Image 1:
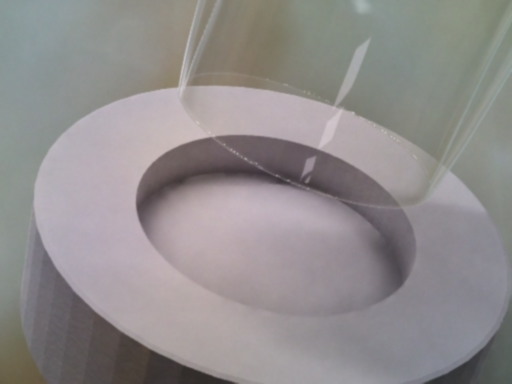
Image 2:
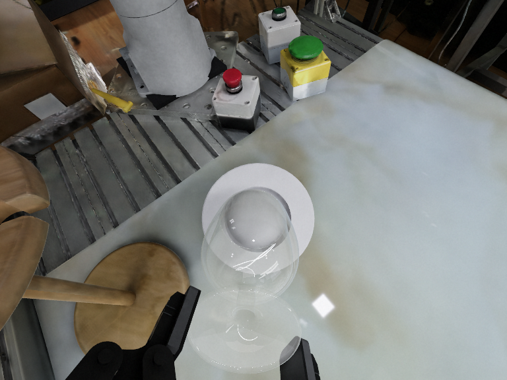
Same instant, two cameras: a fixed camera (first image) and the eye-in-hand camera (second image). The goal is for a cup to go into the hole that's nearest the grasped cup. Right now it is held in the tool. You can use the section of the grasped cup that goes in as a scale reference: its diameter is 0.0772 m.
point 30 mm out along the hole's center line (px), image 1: (300, 132)
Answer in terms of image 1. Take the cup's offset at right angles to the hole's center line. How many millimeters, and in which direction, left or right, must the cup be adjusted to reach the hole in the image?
1.7 mm, left
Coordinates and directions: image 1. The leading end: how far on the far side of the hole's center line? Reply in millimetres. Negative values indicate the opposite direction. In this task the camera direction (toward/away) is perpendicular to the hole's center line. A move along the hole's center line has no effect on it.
-8.0
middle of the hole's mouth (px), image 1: (277, 218)
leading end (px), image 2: (252, 220)
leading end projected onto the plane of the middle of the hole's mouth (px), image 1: (279, 235)
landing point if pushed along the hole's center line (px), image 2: (253, 214)
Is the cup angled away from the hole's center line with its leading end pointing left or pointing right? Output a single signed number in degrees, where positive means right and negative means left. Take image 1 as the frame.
-7.6
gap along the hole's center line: 34.2 mm
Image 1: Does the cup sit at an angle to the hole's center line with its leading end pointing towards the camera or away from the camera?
towards
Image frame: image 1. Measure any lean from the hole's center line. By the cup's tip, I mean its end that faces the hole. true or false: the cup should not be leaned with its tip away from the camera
false
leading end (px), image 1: (306, 137)
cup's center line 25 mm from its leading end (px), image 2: (252, 232)
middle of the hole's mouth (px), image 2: (257, 219)
